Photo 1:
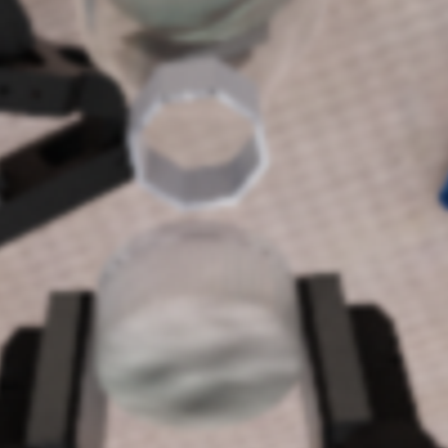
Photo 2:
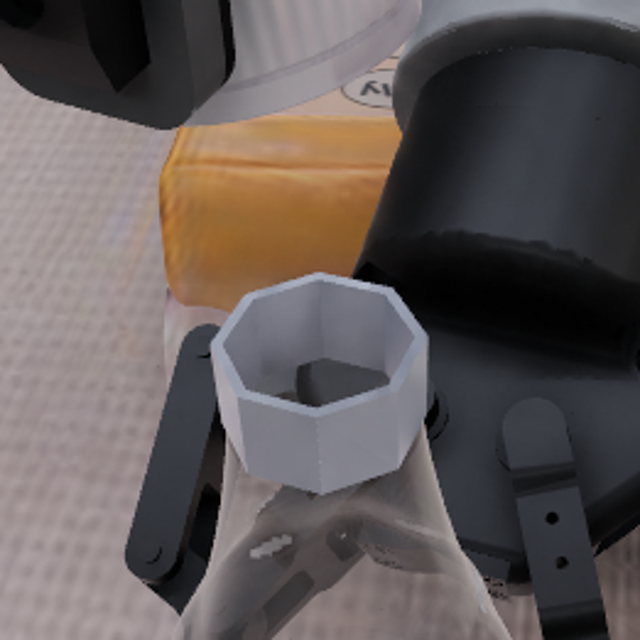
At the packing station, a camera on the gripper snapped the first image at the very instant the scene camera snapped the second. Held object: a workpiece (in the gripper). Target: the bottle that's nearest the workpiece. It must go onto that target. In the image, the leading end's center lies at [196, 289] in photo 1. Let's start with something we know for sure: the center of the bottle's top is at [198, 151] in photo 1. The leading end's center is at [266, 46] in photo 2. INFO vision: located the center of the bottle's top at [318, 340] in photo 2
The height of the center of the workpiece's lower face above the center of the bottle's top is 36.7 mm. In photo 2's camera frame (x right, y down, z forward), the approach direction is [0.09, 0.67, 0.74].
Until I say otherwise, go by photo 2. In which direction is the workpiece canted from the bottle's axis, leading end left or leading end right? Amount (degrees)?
Right, 10.7°
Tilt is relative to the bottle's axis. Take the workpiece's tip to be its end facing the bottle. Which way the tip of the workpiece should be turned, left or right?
It should be turned to the left.
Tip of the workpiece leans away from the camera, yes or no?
No
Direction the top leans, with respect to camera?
Away from the camera.
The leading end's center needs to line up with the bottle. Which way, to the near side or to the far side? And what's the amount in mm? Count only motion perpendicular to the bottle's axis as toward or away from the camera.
Near side, 2.7 mm
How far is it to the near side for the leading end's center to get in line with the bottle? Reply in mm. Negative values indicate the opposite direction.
2.7
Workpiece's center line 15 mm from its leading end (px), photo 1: [199, 363]
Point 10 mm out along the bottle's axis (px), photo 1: [198, 180]
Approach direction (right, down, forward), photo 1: [-0.05, -0.45, 0.89]
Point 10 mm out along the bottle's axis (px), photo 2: [314, 273]
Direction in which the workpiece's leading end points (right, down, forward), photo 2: [0.28, 0.71, 0.65]
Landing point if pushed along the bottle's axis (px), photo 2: [291, 327]
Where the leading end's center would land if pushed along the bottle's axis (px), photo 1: [196, 171]
